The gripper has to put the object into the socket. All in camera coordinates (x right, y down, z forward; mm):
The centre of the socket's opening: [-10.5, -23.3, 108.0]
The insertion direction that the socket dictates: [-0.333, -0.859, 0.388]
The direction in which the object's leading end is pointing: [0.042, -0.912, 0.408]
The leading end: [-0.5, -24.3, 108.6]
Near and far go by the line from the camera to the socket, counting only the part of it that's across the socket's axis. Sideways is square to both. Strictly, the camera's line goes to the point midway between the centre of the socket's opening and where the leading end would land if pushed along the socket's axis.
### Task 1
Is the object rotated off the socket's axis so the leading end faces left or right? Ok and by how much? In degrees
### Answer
Right, 21°
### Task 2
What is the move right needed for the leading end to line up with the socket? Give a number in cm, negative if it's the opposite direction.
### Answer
-0.97
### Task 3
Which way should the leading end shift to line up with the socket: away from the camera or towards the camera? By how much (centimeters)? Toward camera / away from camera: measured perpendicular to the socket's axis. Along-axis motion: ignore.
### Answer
Towards, 0.20 cm
